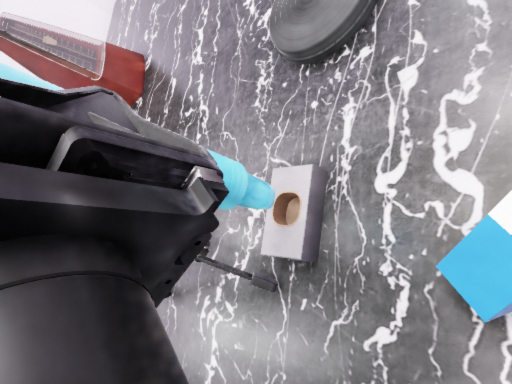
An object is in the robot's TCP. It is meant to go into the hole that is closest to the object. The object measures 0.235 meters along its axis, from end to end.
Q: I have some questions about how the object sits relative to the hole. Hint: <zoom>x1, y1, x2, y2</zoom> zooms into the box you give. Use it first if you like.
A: <zoom>190, 140, 320, 270</zoom>
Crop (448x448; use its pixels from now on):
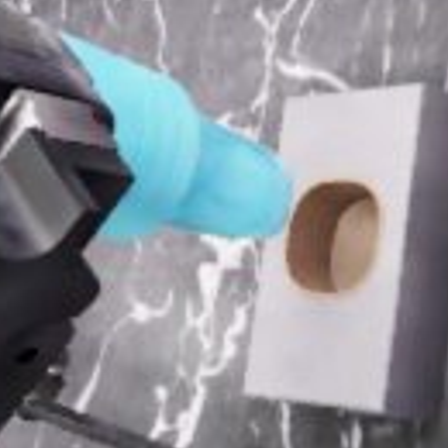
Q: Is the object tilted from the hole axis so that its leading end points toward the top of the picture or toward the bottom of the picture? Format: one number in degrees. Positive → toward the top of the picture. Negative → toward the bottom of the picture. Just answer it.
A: 0
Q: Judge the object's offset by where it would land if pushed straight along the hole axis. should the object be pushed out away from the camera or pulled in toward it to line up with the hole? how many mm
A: pushed out away from the camera, 4.2 mm
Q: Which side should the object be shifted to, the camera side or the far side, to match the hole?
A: The far side, 4.2 mm.
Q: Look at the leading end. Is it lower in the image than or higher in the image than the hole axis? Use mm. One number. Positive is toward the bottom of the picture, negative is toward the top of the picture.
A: -2.8
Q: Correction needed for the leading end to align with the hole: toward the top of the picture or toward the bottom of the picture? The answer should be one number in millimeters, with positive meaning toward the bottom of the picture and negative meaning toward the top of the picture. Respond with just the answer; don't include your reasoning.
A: 2.8
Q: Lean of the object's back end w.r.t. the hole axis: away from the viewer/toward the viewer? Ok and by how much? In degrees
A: Toward, 1°
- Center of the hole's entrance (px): (331, 236)
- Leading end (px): (268, 201)
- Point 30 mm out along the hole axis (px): (239, 206)
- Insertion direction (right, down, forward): [0.69, 0.24, 0.68]
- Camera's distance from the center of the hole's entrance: 27.4 cm
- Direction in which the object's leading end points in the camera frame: [0.69, 0.24, 0.69]
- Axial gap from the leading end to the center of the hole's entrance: 26.6 mm
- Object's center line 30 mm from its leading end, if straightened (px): (163, 165)
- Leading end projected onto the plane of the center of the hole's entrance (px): (349, 228)
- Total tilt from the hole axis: 1°
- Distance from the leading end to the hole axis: 5.1 mm
